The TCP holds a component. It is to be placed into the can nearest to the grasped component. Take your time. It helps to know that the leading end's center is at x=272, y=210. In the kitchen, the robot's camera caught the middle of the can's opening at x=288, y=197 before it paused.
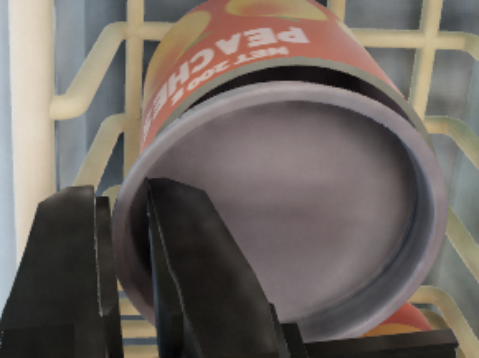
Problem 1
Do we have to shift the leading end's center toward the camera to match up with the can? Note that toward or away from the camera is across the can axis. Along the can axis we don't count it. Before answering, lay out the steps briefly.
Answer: Leading end at x=272, y=210, can at x=288, y=197
Gap along the axis ≈ 7.7 mm
Pushed straight in, it lands at x=267, y=192
Its miss has a component of 11.4 px toward the camera
Scale that way ≈ 4.14 px/mm
Offset = 11.4 / 4.14 = 2.8 mm
Answer: No
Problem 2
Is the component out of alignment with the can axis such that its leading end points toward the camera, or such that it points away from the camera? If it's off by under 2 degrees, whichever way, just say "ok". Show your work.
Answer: If it were straight, the component would be seen about 32° from end-on
It's seen about 38° from end-on
Its back end leans 38 - 32 = 6° away from the camera, so its leading end points toward the camera
Answer: Toward
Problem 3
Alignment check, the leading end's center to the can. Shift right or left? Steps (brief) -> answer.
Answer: Leading end at x=272, y=210, can at x=288, y=197
Gap along the axis ≈ 7.7 mm
Pushed straight in, it lands at x=267, y=192
Its miss has a component of 18.4 px left
Scale that way ≈ 4.78 px/mm
Offset = 18.4 / 4.78 = 3.8 mm
Answer: Right
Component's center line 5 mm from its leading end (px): x=277, y=226
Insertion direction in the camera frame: [-0.03, -0.38, 0.93]
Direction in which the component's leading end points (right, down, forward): [-0.07, -0.47, 0.88]
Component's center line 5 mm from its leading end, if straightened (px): x=276, y=223
